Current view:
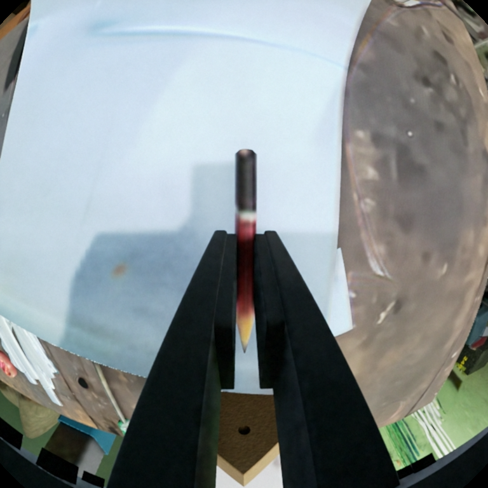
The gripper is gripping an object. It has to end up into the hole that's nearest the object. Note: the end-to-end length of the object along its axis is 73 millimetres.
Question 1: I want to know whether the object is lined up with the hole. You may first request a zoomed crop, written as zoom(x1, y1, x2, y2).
zoom(140, 278, 350, 488)
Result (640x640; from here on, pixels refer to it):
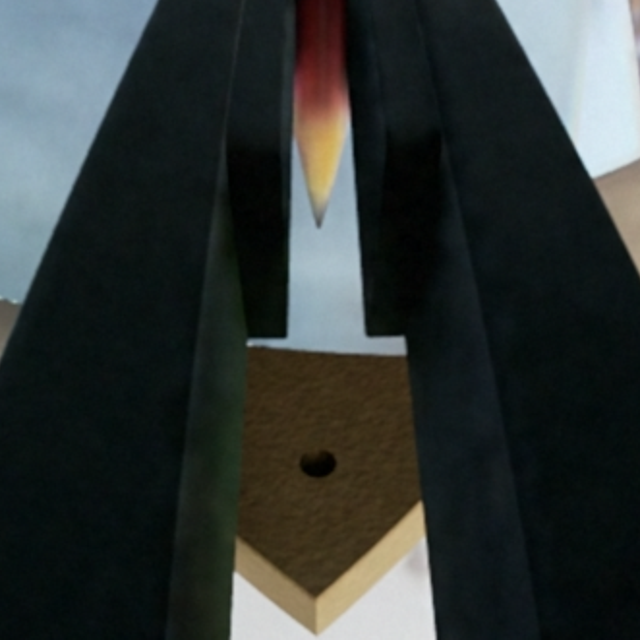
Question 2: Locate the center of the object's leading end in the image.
(318, 227)
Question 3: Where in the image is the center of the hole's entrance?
(317, 463)
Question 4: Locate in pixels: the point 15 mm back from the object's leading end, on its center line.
(319, 123)
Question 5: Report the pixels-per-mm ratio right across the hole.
5.5
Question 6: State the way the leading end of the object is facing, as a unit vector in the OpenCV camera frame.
[-0.01, 0.99, 0.13]
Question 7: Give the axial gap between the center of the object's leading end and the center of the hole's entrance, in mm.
63.4
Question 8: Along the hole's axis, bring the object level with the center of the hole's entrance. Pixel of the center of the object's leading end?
(319, 470)
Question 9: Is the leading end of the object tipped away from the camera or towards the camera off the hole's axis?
Towards
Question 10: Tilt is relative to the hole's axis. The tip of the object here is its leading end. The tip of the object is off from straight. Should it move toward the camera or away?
away
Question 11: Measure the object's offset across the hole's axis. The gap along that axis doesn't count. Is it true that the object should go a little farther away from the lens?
Yes
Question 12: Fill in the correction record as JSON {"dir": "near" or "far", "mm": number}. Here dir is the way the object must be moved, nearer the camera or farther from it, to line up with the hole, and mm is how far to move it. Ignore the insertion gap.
{"dir": "far", "mm": 1.6}
